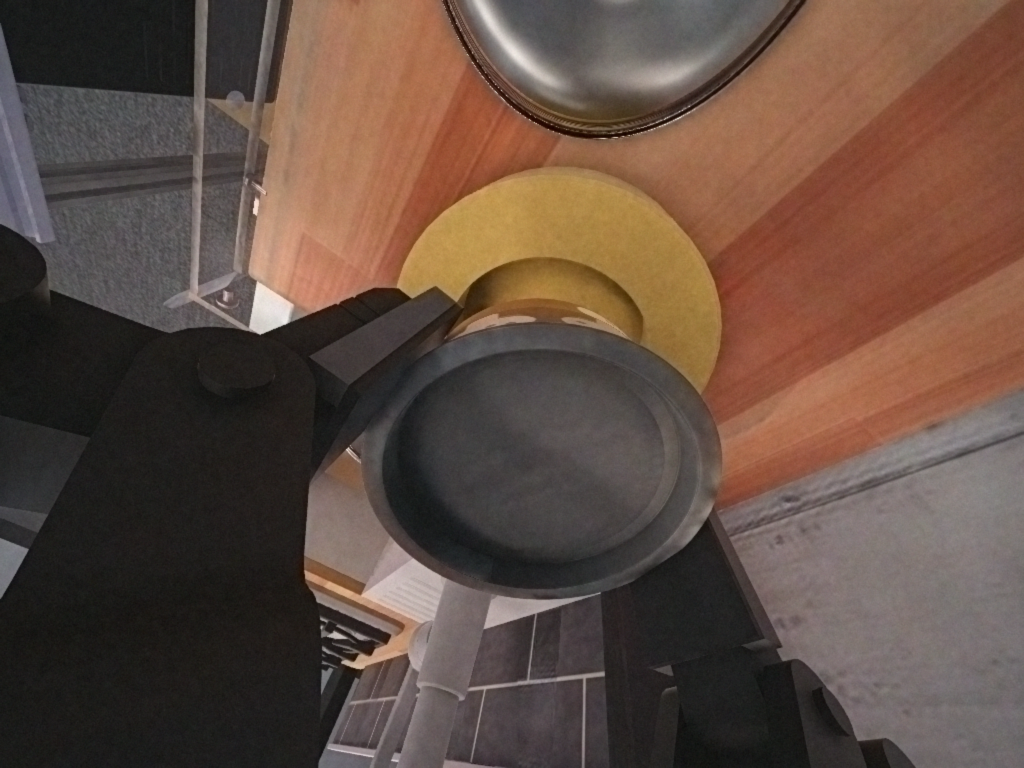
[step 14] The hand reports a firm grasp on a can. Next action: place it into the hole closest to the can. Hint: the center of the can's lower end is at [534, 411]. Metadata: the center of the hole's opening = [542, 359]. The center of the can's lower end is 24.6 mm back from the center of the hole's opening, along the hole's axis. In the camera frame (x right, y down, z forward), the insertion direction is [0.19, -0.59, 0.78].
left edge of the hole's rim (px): [446, 339]
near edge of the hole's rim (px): [564, 258]
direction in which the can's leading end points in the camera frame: [0.05, -0.45, 0.89]
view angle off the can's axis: 31 deg
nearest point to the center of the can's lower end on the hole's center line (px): [532, 408]
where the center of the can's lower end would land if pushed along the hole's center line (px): [544, 362]
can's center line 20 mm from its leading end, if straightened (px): [522, 469]
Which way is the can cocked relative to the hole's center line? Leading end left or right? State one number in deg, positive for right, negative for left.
-7
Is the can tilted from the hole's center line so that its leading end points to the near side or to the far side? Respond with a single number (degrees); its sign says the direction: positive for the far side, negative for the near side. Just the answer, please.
11
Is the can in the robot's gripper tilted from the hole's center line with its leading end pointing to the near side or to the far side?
far side
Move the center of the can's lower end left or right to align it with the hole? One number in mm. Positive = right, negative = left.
-1
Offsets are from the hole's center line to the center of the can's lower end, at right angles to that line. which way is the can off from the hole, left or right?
right
